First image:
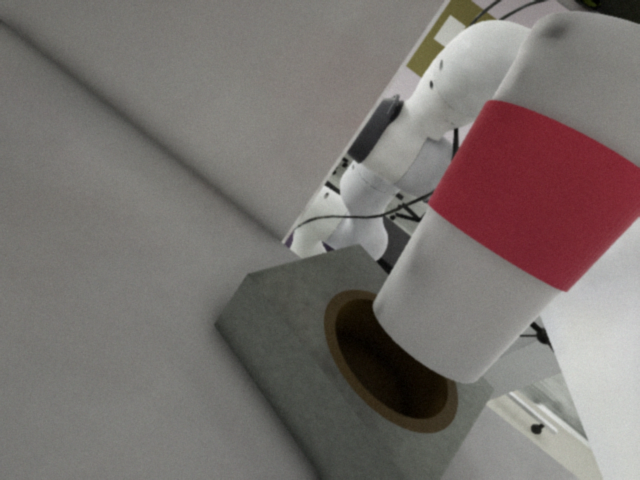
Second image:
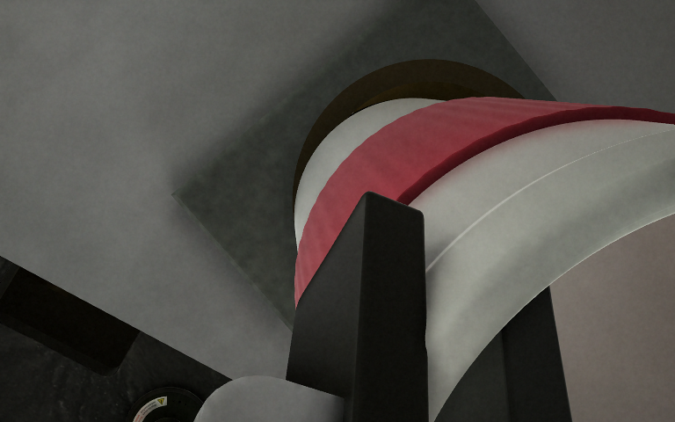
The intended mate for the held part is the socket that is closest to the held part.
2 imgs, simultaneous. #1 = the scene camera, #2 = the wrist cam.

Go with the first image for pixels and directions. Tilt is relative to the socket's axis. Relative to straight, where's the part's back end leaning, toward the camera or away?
It's leaning away from the camera.

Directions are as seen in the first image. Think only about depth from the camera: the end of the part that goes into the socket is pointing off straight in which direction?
Toward the camera

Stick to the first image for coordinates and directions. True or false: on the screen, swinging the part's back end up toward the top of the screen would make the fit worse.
True

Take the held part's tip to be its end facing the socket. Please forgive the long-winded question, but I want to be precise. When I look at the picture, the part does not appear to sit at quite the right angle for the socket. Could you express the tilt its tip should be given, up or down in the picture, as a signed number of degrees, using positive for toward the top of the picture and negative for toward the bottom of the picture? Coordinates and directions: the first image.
+10°

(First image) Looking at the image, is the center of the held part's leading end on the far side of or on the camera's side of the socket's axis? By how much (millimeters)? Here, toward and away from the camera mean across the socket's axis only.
12 mm to the far side

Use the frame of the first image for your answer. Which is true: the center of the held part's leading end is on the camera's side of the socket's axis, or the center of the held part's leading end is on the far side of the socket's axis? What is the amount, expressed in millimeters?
12 mm to the far side
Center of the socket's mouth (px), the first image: (392, 352)
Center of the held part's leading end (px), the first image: (424, 337)
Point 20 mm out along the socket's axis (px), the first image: (415, 331)
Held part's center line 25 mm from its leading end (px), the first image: (450, 302)
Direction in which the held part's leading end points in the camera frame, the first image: [-0.49, 0.82, 0.28]
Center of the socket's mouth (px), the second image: (434, 201)
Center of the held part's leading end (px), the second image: (408, 213)
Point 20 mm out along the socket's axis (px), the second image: (453, 198)
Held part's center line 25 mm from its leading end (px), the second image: (430, 234)
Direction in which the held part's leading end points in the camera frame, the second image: [-0.14, -0.22, 0.96]
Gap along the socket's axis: 15 mm
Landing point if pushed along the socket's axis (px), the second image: (397, 214)
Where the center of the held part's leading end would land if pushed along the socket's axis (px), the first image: (407, 352)

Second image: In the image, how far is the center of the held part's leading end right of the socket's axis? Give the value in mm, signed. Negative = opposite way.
-12

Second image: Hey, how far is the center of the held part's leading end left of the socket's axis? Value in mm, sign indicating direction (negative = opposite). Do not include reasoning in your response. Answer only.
+12
